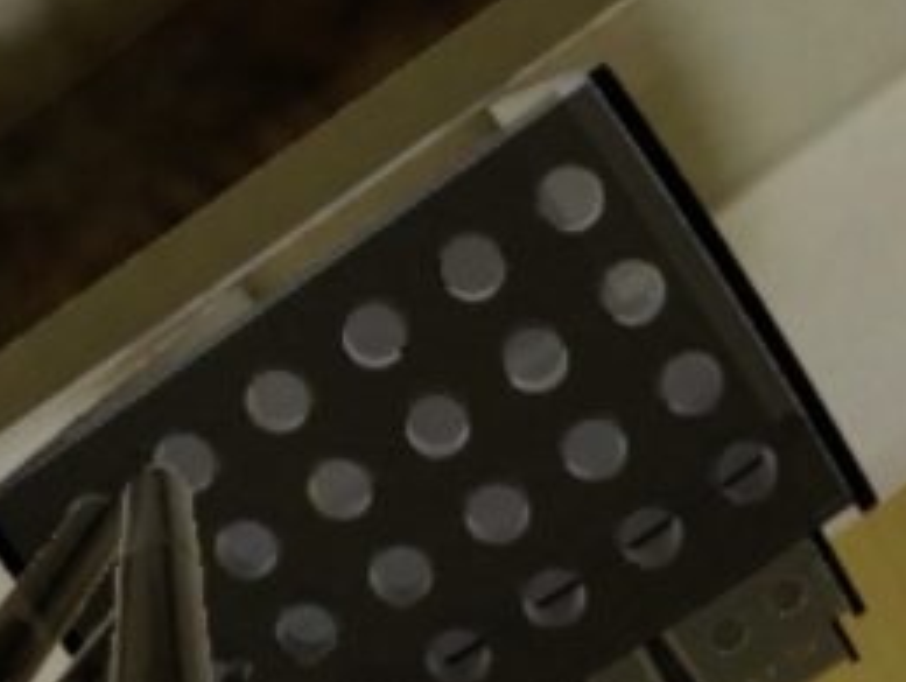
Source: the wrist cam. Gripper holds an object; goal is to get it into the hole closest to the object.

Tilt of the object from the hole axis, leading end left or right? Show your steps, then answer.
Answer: Leading end at [157, 471]
50 mm back along its center line: [159, 570]
If it were straight, that would be at [77, 563]
The difference has a component of 79.6 px right
At about 7.51 px/mm, that's 79.6 / 7.51 = 10.6 mm
Its back end leans asin(10.6 / 50) = 12° that way, so its leading end points left
Answer: Left

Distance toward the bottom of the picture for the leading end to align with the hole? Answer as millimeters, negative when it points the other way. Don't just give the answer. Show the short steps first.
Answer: Leading end at [157, 471], hole at [184, 464]
Gap along the axis ≈ 15.7 mm
Pushed straight in, it lands at [175, 450]
Its miss has a component of 13.2 px toward the top of the picture
Scale that way ≈ 5.46 px/mm
Offset = 13.2 / 5.46 = 2.4 mm
Answer: 2.4
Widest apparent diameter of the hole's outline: 61 px
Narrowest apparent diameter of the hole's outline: 58 px
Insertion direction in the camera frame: [0.22, -0.13, 0.97]
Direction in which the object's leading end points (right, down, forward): [0.01, -0.14, 0.99]
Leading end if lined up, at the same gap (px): [166, 486]
